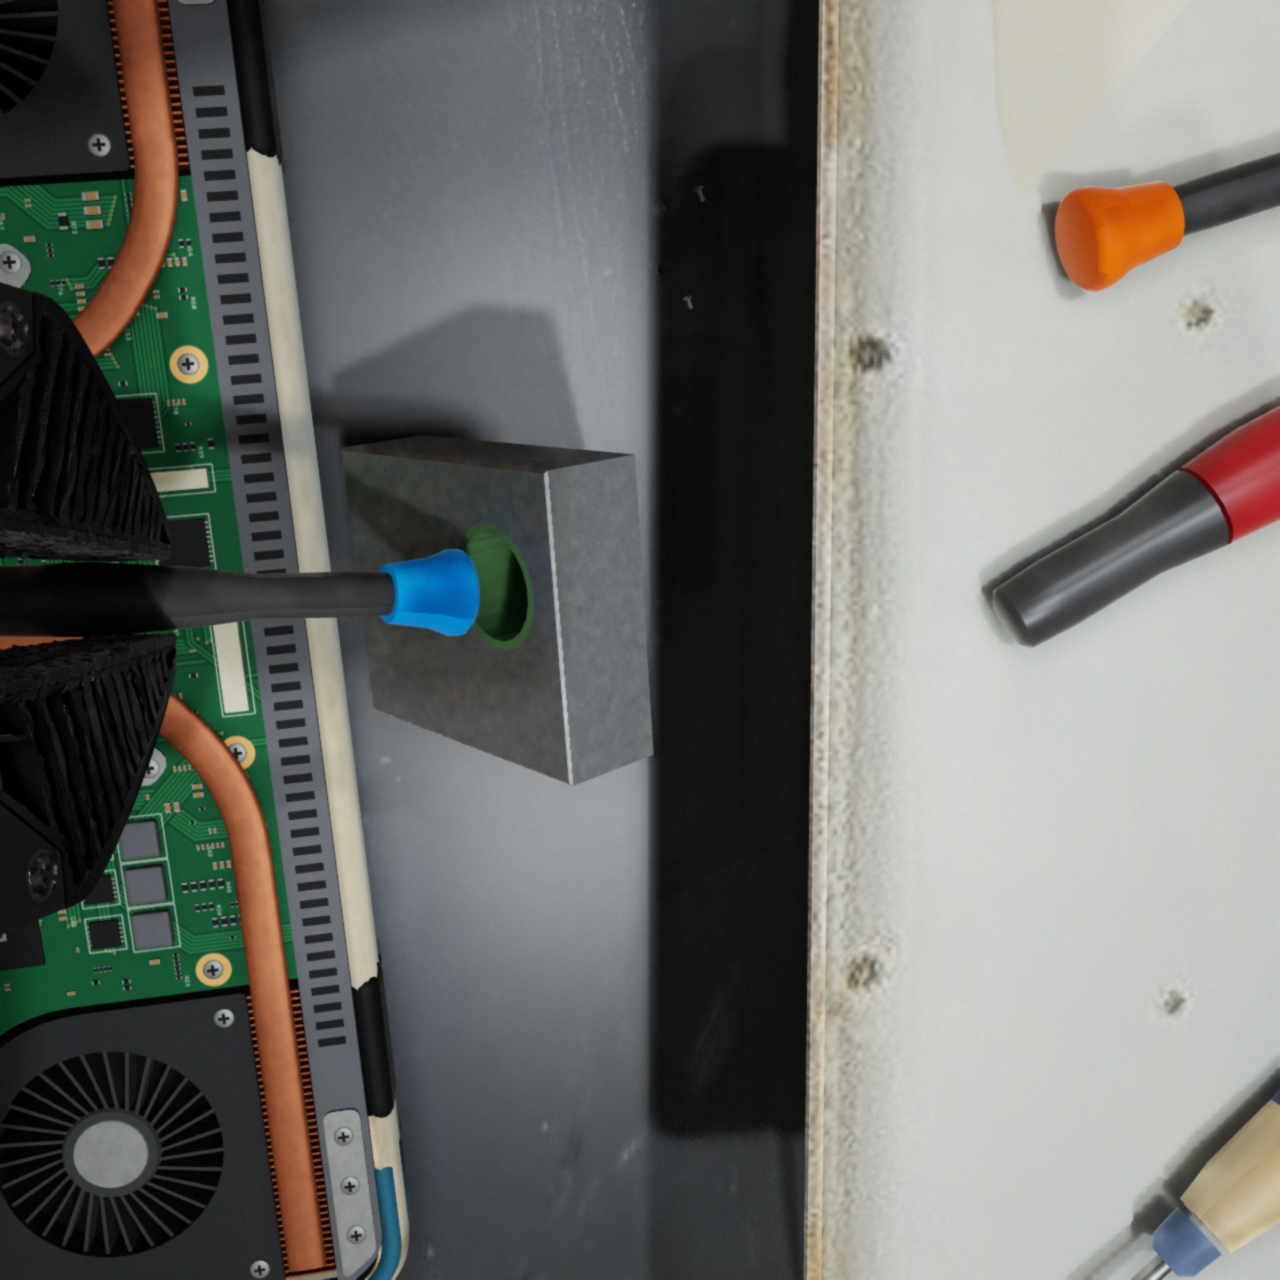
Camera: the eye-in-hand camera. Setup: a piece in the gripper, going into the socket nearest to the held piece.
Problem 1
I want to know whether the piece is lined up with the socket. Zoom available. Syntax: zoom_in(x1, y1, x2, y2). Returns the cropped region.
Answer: zoom_in(100, 400, 540, 840)
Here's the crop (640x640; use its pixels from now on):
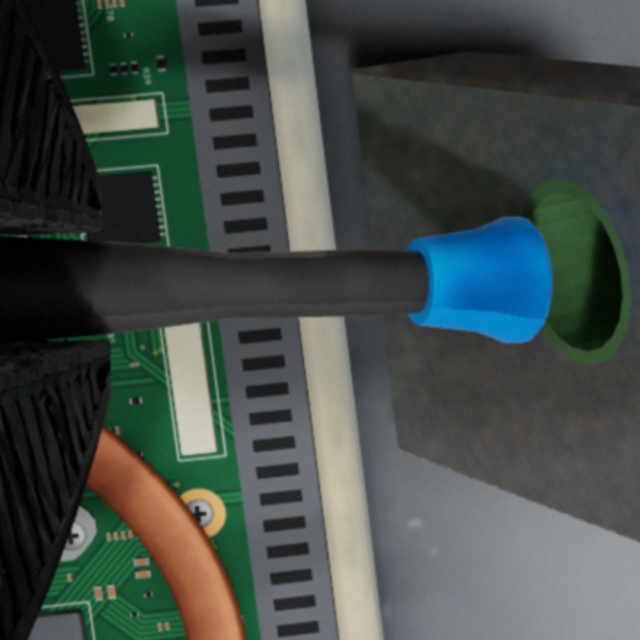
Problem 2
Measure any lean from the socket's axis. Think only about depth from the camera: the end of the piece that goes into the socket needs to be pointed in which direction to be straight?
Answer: Away from the camera
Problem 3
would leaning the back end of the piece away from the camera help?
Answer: no
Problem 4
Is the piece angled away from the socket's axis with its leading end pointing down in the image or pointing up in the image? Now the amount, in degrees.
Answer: 12° down
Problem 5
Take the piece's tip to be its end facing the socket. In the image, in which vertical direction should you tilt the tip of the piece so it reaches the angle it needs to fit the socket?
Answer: Up
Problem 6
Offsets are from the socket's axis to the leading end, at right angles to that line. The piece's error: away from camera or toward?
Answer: Away from the camera.
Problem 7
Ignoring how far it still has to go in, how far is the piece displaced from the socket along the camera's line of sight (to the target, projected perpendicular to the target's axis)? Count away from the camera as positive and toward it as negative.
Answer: +1.6 mm
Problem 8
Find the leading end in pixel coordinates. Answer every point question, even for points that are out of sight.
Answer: (529, 279)
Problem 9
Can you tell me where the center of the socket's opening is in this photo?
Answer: (572, 272)
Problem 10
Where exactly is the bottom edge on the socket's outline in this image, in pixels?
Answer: (592, 351)
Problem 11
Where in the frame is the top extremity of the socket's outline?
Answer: (552, 193)
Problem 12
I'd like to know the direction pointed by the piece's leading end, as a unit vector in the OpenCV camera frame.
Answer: [0.85, -0.04, 0.53]
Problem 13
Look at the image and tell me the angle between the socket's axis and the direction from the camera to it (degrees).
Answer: 56
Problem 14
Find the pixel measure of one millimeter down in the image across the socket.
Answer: 8.7
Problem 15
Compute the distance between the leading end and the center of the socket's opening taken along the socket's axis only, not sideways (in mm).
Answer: 4.9
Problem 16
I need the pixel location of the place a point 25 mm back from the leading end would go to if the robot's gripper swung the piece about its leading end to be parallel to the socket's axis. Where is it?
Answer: (335, 328)
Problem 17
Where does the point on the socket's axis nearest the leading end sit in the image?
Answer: (537, 281)
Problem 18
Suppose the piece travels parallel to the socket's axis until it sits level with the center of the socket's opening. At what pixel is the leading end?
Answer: (564, 271)
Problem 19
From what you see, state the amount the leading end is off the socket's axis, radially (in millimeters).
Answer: 1.6
